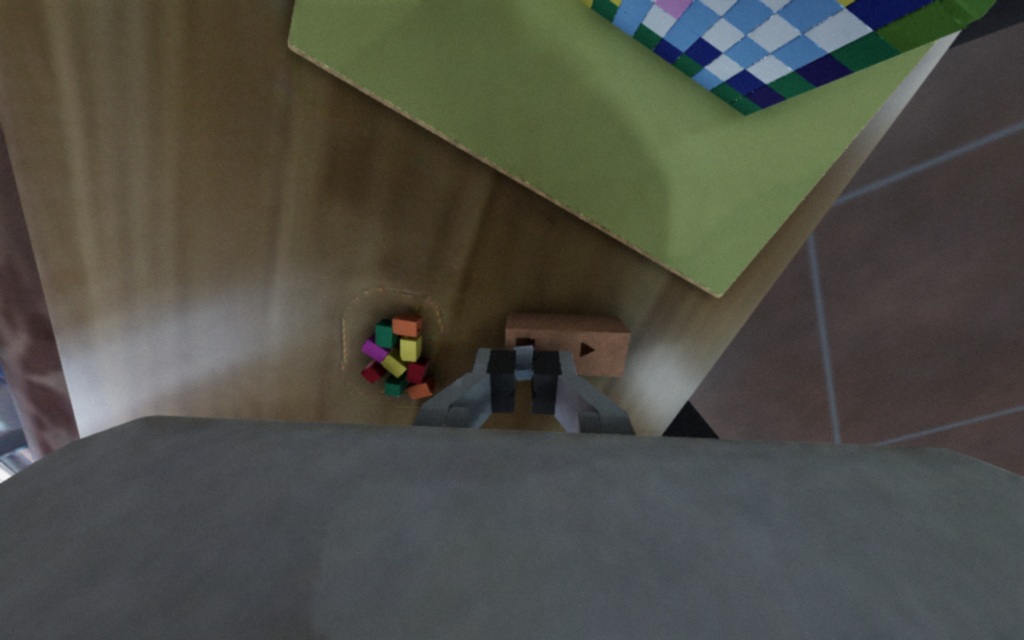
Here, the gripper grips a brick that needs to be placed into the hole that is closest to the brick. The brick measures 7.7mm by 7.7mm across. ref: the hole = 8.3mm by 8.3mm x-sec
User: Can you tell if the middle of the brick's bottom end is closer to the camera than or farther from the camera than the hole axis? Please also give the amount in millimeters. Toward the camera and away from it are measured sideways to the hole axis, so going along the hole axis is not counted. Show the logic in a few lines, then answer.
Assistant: Leading end at (524, 351), hole at (525, 347)
Gap along the axis ≈ 4.0 mm
Pushed straight in, it lands at (524, 347)
Its miss has a component of 0.0 px farther from the camera
Scale that way ≈ 2.13 px/mm
Offset = 0.0 / 2.13 = 0.0 mm
So: 0.0 mm

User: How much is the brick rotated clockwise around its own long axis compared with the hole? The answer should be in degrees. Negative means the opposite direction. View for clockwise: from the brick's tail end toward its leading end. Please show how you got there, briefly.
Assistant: Across its leading end, its midline runs from (515, 352) to (534, 350)
Matched to the hole, that would run from (515, 351) to (534, 352)
So it's rolled about 12° counterclockwise
So: -12

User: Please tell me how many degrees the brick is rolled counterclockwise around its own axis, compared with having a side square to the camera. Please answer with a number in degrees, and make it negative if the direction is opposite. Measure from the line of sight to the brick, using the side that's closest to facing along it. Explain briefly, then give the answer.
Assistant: Across its leading end, its midline runs from (515, 352) to (534, 350)
Square to the camera, that would run from (515, 351) to (534, 352)
So it's rolled about 11° counterclockwise
So: 11

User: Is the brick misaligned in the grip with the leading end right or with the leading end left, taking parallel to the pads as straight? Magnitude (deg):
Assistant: 0°

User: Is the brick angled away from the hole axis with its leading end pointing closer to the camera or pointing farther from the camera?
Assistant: Closer

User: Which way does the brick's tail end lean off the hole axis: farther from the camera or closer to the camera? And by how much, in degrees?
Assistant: 24° farther

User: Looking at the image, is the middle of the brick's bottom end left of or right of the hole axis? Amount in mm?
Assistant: 0.1 mm left

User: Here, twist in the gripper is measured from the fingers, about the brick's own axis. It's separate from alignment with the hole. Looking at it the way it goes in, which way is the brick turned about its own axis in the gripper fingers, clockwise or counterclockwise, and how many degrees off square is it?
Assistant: 11° counterclockwise

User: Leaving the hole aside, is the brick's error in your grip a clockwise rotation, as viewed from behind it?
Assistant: No

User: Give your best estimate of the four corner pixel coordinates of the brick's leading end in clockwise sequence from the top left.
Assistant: (513, 346), (532, 344), (535, 356), (517, 358)

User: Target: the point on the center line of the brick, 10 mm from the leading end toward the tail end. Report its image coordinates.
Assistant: (524, 372)

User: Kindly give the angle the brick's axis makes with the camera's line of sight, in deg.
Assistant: 51

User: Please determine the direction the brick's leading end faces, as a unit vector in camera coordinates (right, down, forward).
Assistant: [0.05, -0.71, 0.70]

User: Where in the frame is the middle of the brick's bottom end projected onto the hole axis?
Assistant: (525, 351)

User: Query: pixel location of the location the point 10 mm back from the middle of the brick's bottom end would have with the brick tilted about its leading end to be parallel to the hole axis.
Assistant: (524, 364)
